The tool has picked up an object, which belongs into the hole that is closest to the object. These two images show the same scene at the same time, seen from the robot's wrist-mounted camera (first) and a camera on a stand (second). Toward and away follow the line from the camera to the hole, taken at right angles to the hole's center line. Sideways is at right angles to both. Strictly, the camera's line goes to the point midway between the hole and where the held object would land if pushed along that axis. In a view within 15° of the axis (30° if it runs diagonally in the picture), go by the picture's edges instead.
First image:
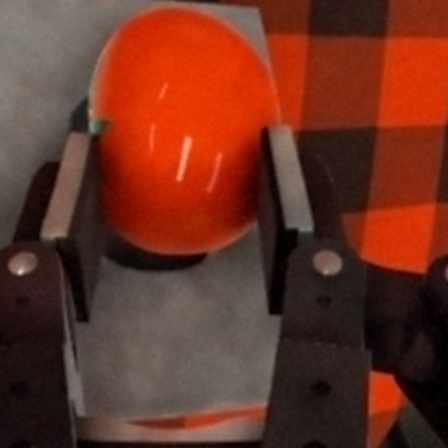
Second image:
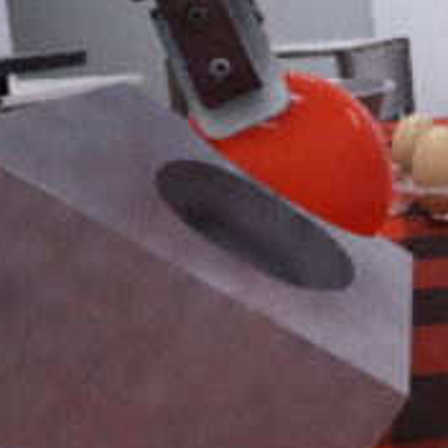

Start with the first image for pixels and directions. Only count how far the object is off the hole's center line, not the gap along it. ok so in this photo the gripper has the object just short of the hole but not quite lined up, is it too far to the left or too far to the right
too far to the right
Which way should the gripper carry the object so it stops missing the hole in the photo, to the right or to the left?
It should carry it to the left.
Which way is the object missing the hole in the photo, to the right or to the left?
It's missing it to the right.
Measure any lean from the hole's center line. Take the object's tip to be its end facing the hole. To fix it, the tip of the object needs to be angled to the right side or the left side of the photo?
It needs to be angled to the left side.
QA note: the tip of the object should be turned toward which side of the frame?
Left
